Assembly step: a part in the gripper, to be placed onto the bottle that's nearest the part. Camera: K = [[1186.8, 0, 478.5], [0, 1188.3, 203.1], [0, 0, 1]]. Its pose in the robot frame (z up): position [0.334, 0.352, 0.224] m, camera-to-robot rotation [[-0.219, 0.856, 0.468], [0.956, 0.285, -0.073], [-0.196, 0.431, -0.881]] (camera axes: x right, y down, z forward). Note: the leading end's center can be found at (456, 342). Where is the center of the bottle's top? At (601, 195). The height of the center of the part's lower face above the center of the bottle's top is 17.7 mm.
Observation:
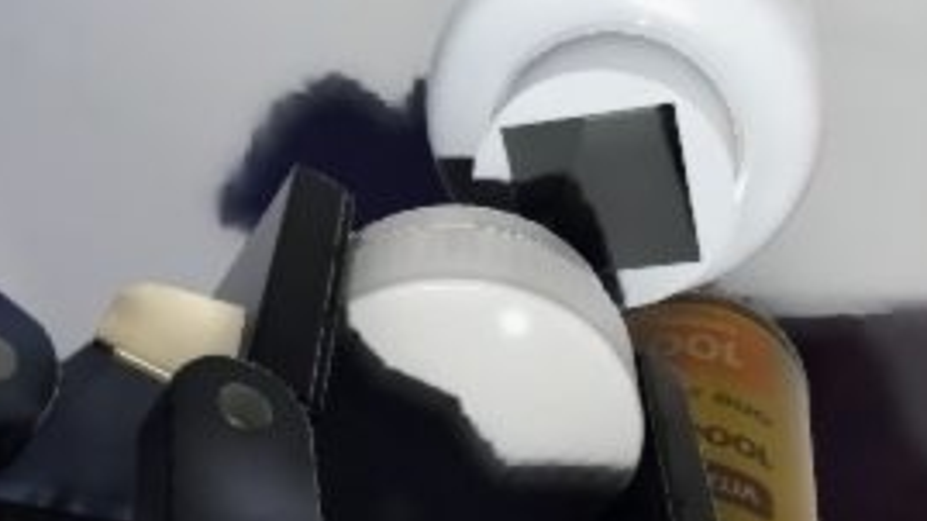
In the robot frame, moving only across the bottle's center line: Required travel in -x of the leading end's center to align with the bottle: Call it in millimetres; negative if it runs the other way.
+14.6

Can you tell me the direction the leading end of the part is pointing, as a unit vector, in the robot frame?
[-0.02, -0.20, -0.98]

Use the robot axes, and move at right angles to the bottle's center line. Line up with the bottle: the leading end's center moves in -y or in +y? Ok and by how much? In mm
11.3 mm +y

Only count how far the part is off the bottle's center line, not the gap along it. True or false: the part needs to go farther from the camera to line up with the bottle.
False

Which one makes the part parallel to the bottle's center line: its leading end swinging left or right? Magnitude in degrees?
12° right

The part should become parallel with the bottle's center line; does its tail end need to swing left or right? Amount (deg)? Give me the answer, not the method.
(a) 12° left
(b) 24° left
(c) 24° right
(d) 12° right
a

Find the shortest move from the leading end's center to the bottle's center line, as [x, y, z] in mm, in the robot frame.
[-14.6, 11.3, 0.0]

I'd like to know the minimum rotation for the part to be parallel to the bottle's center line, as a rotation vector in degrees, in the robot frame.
[12, -1, 0]
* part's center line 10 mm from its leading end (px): (454, 398)
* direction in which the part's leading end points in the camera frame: [0.00, -0.50, 0.87]
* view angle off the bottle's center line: 26°
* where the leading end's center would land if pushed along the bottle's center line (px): (485, 268)
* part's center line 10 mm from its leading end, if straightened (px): (436, 392)
